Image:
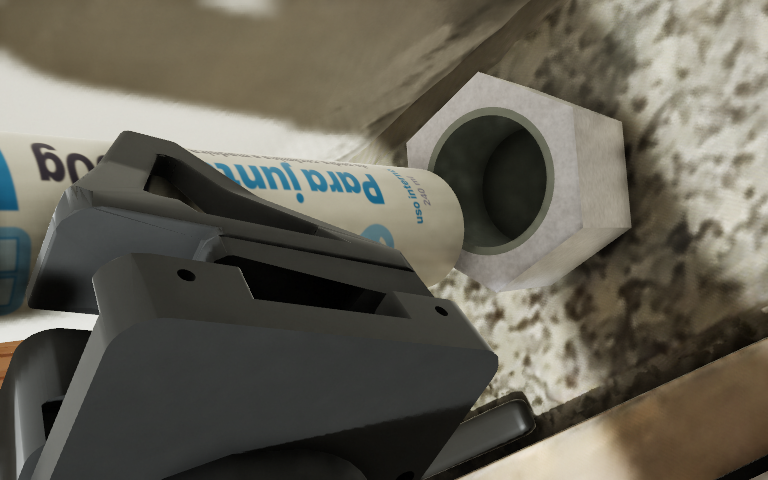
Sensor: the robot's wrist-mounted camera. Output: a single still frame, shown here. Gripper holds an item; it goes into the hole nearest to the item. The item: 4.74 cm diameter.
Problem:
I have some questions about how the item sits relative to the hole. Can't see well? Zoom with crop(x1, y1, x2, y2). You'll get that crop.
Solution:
crop(280, 20, 640, 380)
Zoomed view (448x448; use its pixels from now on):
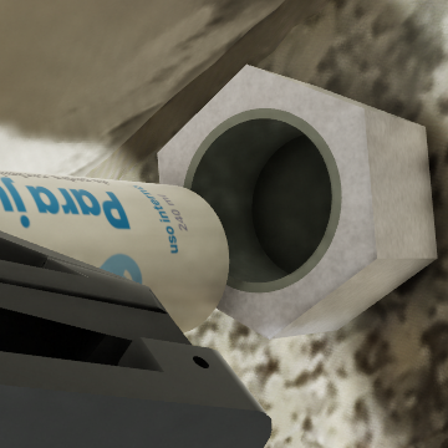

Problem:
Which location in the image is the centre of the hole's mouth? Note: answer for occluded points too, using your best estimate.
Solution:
(256, 200)

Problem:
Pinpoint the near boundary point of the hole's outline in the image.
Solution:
(331, 201)

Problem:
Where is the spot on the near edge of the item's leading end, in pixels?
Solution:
(229, 264)

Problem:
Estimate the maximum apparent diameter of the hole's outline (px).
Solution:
165 px

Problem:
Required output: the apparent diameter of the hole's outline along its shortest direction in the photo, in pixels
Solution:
141 px

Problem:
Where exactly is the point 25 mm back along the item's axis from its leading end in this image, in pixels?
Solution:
(114, 261)

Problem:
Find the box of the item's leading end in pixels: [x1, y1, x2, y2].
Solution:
[108, 185, 229, 334]

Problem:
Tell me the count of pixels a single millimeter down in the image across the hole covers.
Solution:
3.3

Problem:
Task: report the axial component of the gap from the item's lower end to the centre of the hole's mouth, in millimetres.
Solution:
6.6 mm

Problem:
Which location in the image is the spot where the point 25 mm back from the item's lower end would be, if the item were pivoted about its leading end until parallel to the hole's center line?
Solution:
(114, 260)

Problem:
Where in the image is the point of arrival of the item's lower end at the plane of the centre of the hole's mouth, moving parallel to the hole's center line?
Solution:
(177, 260)

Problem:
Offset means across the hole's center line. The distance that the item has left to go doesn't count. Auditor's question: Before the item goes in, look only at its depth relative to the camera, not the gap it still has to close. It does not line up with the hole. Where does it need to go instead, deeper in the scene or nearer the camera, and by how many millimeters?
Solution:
Nearer the camera, 28.3 mm

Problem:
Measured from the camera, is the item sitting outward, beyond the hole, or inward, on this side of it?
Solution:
Outward
